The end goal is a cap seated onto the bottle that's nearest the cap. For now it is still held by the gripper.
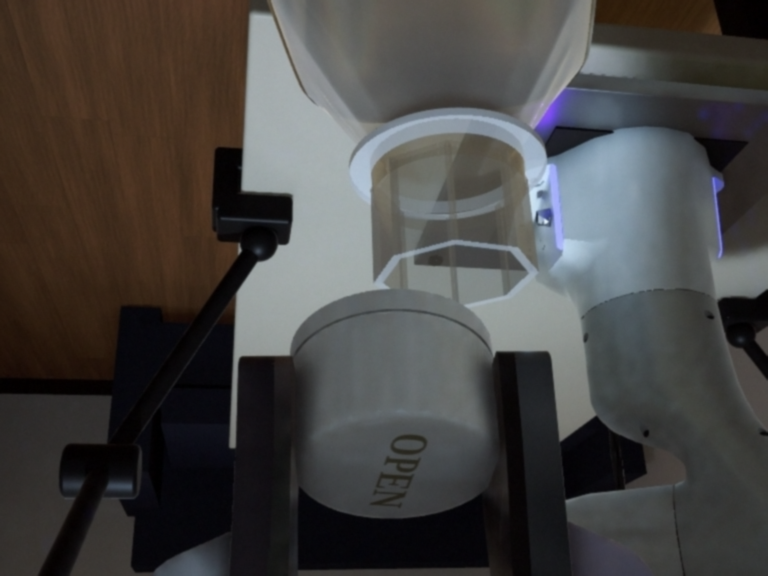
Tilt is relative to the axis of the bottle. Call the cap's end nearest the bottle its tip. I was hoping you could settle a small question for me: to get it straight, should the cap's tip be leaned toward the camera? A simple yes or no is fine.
Yes
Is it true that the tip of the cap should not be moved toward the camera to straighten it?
No
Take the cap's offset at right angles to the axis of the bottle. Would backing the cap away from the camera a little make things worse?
Yes
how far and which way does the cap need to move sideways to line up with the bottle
10.7 mm right
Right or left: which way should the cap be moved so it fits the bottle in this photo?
right
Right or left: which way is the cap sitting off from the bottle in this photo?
left
